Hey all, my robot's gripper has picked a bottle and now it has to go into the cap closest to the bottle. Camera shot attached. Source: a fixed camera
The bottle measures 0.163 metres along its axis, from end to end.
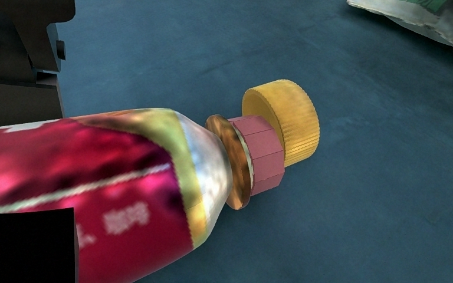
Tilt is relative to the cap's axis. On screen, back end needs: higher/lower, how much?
Lower, 5°
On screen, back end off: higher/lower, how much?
Higher, 5°
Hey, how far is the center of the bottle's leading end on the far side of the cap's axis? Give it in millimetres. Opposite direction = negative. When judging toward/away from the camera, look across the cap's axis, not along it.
-1.6
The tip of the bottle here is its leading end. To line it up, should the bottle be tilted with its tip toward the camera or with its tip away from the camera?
Tilt it 10° with its tip toward the camera.
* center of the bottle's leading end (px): (259, 151)
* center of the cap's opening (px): (259, 130)
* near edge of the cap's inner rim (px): (276, 122)
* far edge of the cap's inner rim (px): (248, 136)
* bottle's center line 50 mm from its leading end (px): (135, 187)
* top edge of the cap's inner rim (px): (246, 96)
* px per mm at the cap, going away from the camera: 0.9
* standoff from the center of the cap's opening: 4.0 mm
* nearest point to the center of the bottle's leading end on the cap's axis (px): (251, 133)
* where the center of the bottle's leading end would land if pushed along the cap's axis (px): (267, 147)
